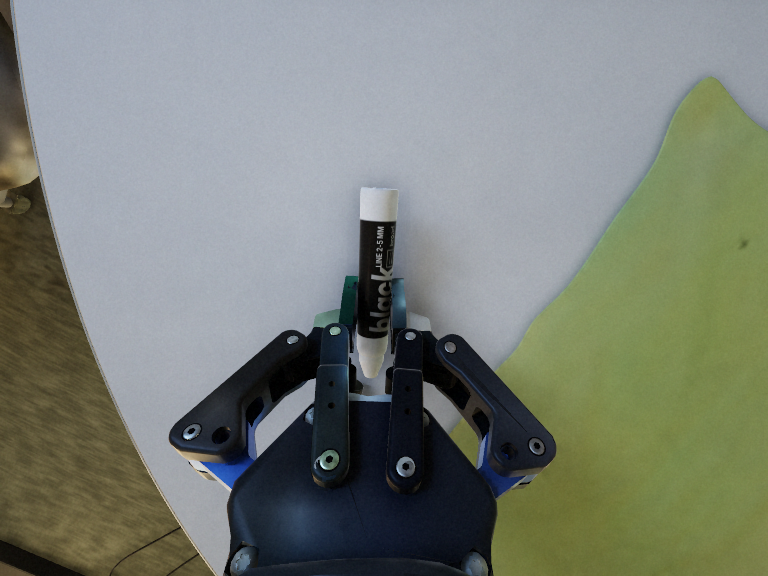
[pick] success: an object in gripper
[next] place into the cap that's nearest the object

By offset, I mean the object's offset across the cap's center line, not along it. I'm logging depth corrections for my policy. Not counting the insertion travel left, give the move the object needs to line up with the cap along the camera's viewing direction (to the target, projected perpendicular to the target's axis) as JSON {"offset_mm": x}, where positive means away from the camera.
{"offset_mm": 5.6}

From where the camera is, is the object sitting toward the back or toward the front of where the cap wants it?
front

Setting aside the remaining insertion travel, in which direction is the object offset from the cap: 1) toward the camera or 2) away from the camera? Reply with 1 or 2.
1

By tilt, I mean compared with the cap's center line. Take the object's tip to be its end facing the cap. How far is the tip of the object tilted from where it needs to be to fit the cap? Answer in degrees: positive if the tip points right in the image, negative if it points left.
+13°

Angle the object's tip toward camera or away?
toward

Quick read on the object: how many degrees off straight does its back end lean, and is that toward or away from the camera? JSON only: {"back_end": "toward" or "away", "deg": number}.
{"back_end": "toward", "deg": 8}

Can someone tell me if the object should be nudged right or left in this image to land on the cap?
It should be nudged left.

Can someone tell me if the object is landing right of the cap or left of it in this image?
It's landing right of it.
